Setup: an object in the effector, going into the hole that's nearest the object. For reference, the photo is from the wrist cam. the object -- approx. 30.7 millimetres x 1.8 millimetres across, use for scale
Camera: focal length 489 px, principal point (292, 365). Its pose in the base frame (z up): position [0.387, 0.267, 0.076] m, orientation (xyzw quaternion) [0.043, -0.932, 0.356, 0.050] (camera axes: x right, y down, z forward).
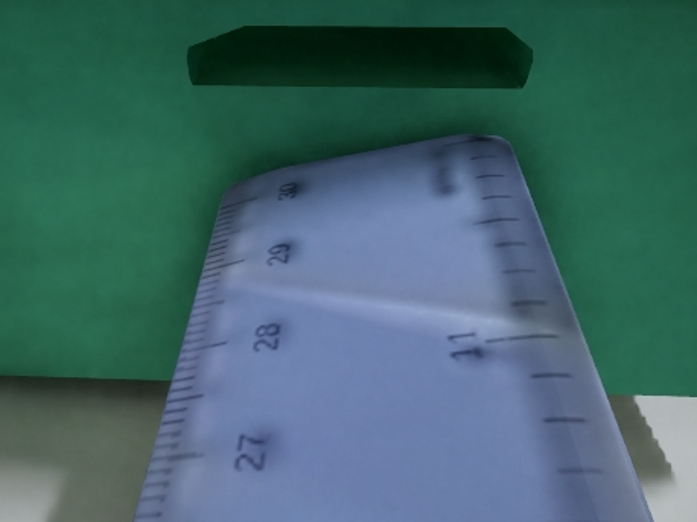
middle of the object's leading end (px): (352, 158)
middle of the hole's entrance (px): (357, 58)
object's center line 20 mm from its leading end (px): (352, 284)
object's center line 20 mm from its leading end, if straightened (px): (361, 270)
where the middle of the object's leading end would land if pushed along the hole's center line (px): (352, 150)
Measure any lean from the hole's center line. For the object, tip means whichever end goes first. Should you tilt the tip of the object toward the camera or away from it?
away
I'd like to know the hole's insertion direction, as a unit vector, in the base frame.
[0.00, -1.00, 0.00]
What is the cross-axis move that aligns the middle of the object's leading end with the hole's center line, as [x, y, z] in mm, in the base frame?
[1.4, 0.0, 9.1]
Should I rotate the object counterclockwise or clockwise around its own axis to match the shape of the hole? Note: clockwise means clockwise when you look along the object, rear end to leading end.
clockwise
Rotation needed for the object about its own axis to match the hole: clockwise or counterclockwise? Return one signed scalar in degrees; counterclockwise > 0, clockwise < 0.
-14
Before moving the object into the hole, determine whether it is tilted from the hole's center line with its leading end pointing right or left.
right
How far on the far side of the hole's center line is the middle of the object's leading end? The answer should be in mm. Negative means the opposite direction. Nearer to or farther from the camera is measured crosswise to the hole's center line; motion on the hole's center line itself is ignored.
9
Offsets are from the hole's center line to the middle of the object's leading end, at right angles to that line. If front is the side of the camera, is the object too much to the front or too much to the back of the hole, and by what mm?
Too much to the back, 9 mm.
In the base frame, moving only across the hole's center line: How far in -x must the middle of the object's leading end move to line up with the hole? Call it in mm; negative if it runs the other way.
-1
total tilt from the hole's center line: 5 degrees
